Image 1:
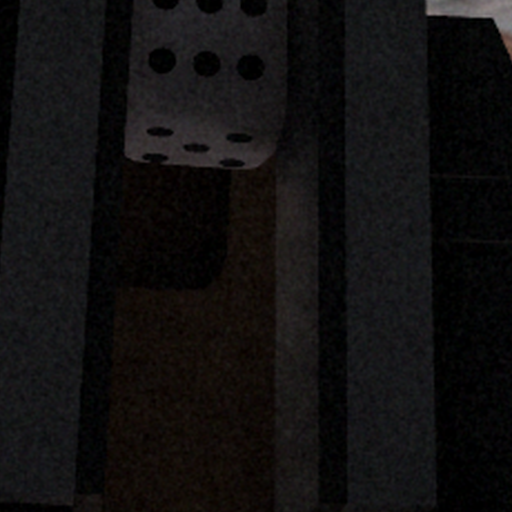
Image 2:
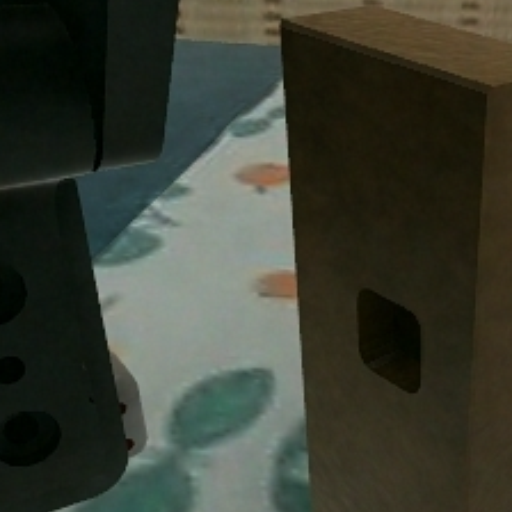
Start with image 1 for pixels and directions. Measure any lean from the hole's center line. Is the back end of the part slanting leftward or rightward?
It slants rightward.

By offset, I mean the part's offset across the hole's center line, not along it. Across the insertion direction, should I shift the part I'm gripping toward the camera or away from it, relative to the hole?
I should shift it away from the camera.

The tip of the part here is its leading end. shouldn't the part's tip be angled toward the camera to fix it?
yes

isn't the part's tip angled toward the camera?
no

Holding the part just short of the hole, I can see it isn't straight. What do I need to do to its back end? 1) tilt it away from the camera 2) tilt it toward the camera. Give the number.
1

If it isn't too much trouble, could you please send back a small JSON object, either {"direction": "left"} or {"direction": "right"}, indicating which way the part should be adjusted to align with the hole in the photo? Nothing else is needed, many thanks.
{"direction": "left"}

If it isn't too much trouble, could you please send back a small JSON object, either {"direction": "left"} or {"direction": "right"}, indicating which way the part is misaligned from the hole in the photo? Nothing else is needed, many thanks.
{"direction": "right"}

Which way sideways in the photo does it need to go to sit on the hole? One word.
left
